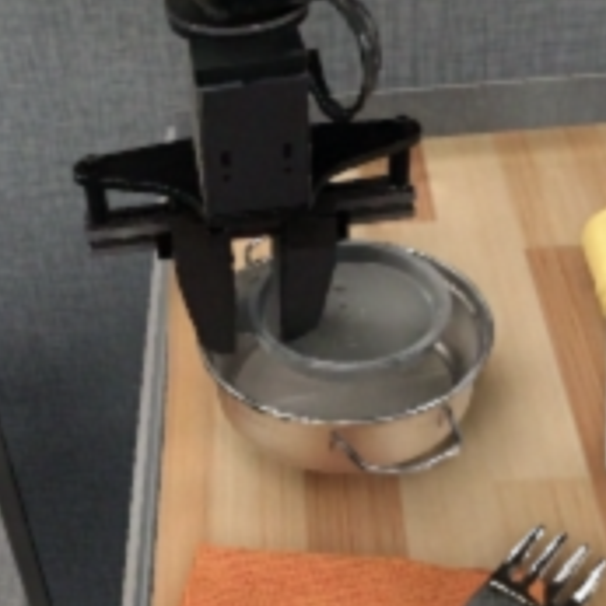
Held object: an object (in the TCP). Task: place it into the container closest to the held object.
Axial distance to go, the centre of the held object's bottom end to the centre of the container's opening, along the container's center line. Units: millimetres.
6.0 mm
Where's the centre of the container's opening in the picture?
[342, 323]
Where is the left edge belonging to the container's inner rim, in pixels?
[203, 326]
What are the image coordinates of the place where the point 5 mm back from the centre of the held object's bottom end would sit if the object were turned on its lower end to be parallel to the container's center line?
[347, 307]
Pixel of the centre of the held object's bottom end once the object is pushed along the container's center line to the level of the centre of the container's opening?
[347, 333]
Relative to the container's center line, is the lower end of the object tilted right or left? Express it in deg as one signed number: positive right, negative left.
-1
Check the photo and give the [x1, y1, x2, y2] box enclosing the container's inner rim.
[203, 242, 486, 418]
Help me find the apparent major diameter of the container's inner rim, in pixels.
283
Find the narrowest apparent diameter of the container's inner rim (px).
176
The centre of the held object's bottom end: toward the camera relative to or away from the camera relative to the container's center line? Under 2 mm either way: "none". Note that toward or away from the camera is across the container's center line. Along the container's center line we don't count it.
toward
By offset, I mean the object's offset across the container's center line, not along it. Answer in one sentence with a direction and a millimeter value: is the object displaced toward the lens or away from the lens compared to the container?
It is displaced 5.2 mm toward the lens.
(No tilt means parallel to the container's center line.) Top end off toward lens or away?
toward
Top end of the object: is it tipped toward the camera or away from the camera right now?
toward
